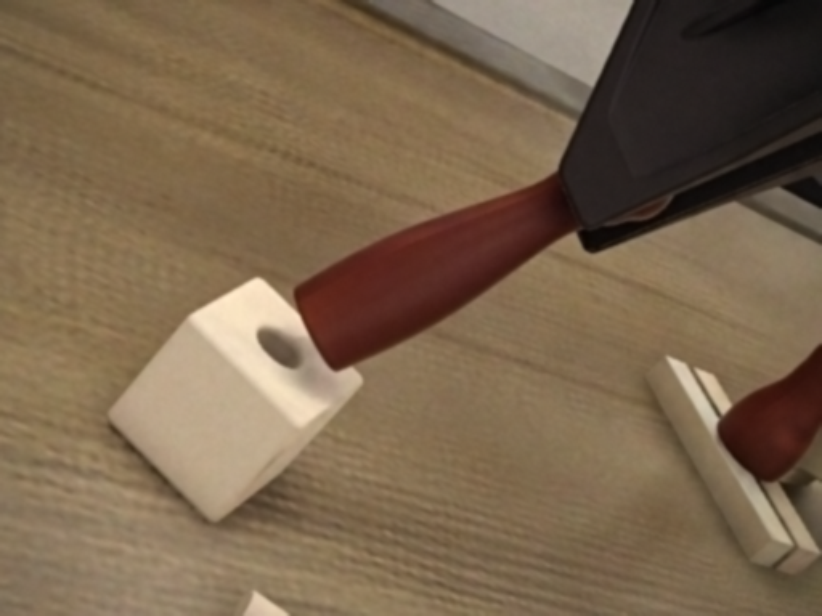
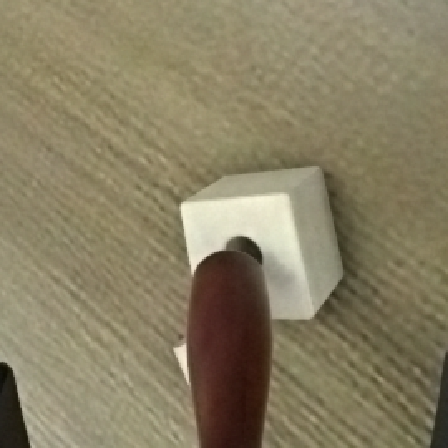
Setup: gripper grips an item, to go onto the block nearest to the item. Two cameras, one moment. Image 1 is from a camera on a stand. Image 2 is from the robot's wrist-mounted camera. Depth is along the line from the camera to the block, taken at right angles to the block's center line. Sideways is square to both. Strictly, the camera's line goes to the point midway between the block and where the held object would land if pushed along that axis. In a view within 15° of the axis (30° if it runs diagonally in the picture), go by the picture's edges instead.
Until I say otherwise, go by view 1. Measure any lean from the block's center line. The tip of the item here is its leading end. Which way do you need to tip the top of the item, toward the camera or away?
toward

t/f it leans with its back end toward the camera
false

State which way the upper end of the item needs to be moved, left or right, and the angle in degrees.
Left, 22 degrees

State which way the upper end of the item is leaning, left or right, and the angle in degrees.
Right, 22 degrees

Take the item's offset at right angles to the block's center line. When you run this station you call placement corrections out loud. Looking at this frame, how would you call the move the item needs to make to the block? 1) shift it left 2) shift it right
1

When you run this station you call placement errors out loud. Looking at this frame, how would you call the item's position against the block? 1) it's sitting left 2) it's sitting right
2

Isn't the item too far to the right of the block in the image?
Yes

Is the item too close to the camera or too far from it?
Too close

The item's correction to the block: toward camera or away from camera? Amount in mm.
Away from camera, 1.2 mm.

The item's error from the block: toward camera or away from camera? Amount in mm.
Toward camera, 1.2 mm.
